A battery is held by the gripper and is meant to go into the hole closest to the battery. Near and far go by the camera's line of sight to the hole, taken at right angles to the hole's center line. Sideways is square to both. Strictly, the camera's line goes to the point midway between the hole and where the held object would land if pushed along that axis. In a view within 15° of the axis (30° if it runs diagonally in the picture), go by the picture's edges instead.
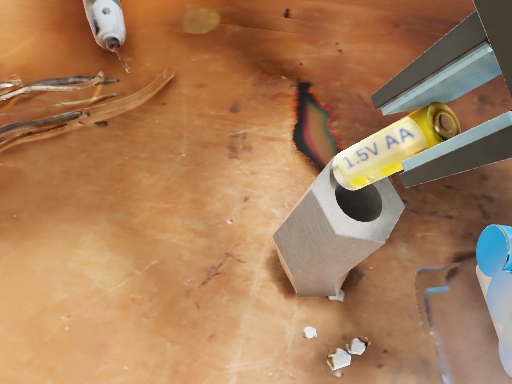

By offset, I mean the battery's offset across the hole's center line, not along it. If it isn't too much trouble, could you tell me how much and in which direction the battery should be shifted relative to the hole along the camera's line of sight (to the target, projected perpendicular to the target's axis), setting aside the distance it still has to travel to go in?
1.6 mm toward the camera

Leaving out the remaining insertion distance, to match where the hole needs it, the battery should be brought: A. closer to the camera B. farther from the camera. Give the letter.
A

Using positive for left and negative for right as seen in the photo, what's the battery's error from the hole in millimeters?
+9.3 mm

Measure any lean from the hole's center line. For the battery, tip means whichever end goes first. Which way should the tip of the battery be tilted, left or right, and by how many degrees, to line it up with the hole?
Right, 14.8 degrees

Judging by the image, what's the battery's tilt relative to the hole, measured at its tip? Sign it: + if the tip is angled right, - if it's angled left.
-14.8°

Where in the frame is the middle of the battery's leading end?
(348, 171)

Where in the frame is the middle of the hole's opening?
(359, 197)

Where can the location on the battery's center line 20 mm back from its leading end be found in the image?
(387, 152)

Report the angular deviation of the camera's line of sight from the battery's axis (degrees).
43.5

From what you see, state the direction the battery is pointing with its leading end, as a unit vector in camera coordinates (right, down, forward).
[-0.49, 0.28, 0.82]

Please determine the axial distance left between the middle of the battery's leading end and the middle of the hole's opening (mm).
4.4

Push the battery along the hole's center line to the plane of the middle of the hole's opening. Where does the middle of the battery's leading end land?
(342, 177)
